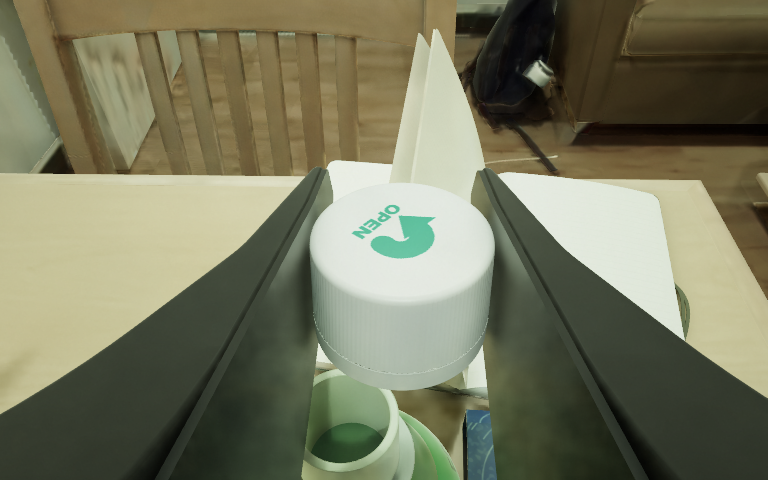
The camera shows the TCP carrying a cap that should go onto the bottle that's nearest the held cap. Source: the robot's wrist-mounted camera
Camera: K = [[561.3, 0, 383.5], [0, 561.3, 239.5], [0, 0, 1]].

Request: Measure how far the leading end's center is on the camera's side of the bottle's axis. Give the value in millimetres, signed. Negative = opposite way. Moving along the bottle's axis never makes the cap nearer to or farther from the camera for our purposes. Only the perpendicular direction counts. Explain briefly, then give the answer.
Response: Leading end at x=400, y=319, bottle at x=343, y=416
Gap along the axis ≈ 34.2 mm
Pushed straight on, it lands at x=400, y=409
Its miss has a component of 1.3 px further from the camera
Scale that way ≈ 4.11 px/mm
Offset = 1.3 / 4.11 = 0.3 mm
So: -0.3
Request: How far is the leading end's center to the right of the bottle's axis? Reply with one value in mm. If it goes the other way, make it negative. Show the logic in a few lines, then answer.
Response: Leading end at x=400, y=319, bottle at x=343, y=416
Gap along the axis ≈ 34.2 mm
Pushed straight on, it lands at x=400, y=409
Its miss has a component of 57.4 px to the right
Scale that way ≈ 4.44 px/mm
Offset = 57.4 / 4.44 = 12.9 mm
So: 12.9
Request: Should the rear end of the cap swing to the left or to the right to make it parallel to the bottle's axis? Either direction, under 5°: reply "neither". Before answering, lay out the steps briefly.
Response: Leading end at x=400, y=319
20 mm back along its center line: x=401, y=235
If it were straight, that would be at x=400, y=242
The difference has a component of 2.6 px to the right
At about 6.29 px/mm, that's 2.6 / 6.29 = 0.4 mm
Its rear end leans asin(0.4 / 20) = 1° that way, so its leading end points to the left
So: neither
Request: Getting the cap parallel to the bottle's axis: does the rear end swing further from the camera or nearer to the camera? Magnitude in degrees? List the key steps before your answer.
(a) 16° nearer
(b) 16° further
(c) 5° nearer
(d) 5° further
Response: Leading end at x=400, y=319
20 mm back along its center line: x=401, y=235
If it were straight, that would be at x=400, y=242
The difference has a component of 7.4 px further from the camera
At about 4.51 px/mm, that's 7.4 / 4.51 = 1.6 mm
Its rear end leans asin(1.6 / 20) = 5° that way, so its leading end points nearer to the camera
So: c
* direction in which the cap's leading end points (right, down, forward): [0.01, 0.76, 0.65]
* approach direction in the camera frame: [0.02, 0.70, 0.71]
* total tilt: 5°
